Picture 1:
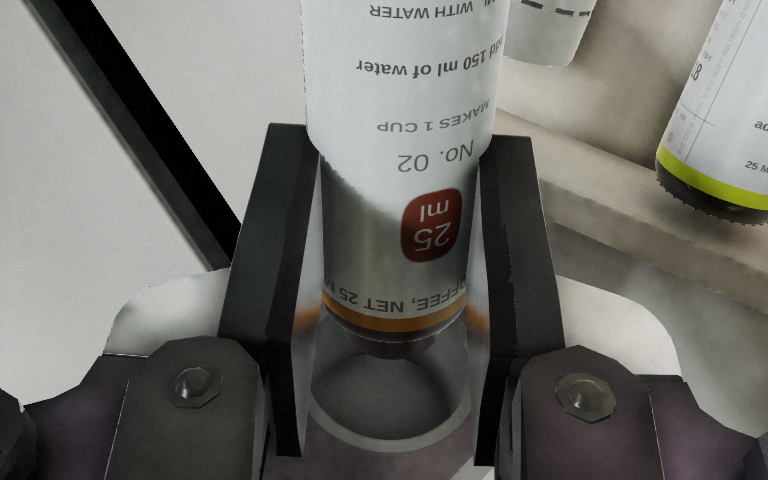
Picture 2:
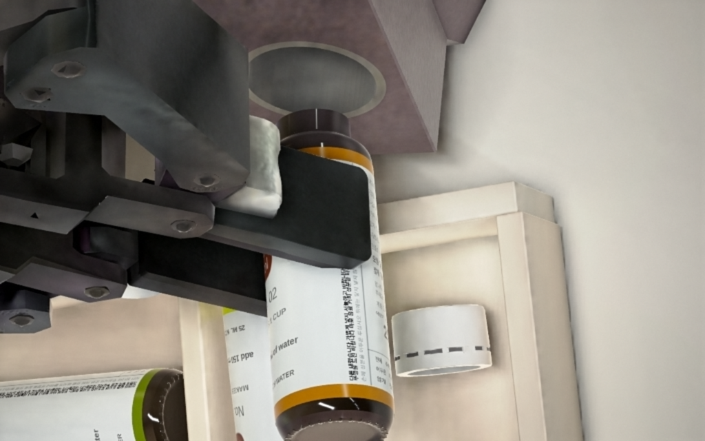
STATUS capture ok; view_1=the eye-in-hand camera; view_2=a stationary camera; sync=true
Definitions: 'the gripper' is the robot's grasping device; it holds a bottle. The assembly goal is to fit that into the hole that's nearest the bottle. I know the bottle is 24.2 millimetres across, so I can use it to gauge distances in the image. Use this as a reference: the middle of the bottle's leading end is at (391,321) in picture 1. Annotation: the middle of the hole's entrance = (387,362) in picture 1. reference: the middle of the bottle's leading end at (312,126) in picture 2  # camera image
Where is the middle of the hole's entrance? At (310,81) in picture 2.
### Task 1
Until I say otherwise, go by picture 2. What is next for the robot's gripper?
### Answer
Swing the bottle's back end 10° left, pivoting on its leading end. Shift the bottle 2 mm left. Then push it straight in.
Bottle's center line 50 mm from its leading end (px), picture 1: (402,39)
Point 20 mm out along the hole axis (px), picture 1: (398,296)
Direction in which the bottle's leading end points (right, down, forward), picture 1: [-0.02, 0.75, 0.66]
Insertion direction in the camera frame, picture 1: [-0.08, 0.62, 0.78]
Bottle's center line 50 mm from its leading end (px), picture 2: (329,345)
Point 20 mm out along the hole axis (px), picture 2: (300,163)
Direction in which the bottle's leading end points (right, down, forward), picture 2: [-0.08, -0.90, 0.42]
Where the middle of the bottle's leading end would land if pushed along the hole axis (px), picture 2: (317,84)
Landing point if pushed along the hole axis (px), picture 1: (386,354)
